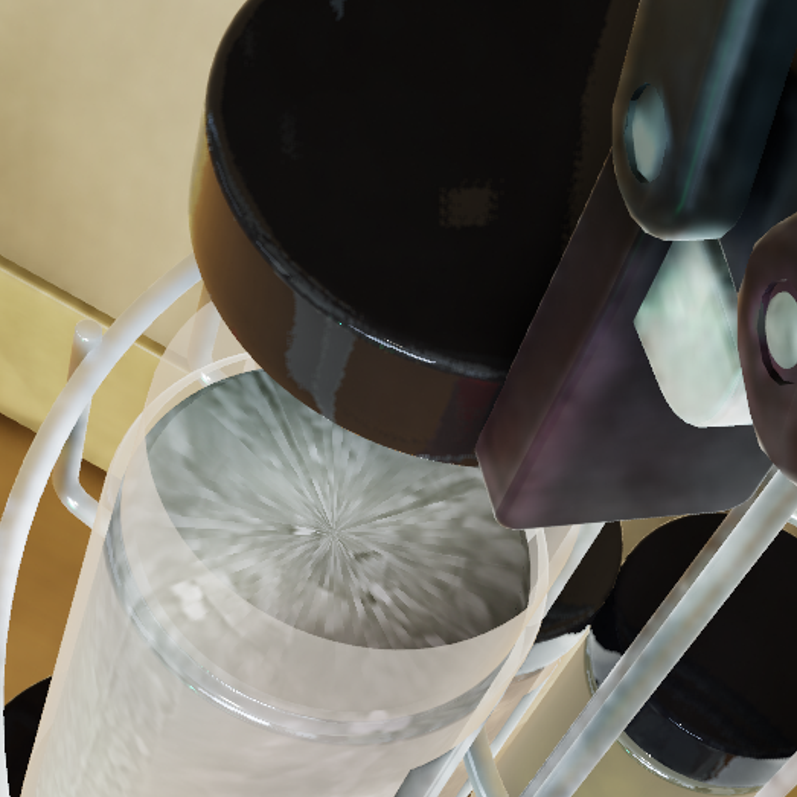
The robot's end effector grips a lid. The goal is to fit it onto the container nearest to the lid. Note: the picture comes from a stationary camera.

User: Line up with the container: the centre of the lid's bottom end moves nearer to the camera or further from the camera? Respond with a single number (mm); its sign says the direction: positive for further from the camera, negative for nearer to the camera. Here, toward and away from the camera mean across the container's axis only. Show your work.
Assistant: Bottom at (466, 234), container at (334, 530)
Gap along the axis ≈ 39.0 mm
Pushed straight on, it lands at (354, 484)
Its miss has a component of 50.1 px further from the camera
Scale that way ≈ 8.81 px/mm
Offset = 50.1 / 8.81 = 5.7 mm
So: -5.7
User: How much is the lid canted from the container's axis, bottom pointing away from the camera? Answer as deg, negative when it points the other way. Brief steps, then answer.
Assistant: If it were straight, the lid would be seen about 41° from end-on
It's seen about 40° from end-on
Its upper end leans 41 - 40 = 1° nearer to the camera, so its bottom points further from the camera
So: 1
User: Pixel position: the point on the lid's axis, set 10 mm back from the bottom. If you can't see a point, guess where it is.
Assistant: (493, 154)
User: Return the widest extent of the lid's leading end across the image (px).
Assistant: 556 px
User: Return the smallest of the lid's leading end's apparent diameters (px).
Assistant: 429 px
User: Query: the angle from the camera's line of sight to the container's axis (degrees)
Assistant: 33°
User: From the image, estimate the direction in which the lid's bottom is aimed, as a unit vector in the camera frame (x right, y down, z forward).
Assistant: [-0.24, 0.47, 0.85]
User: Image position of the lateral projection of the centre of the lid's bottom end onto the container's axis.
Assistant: (445, 284)
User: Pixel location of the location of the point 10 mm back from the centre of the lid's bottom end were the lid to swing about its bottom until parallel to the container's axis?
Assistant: (502, 155)
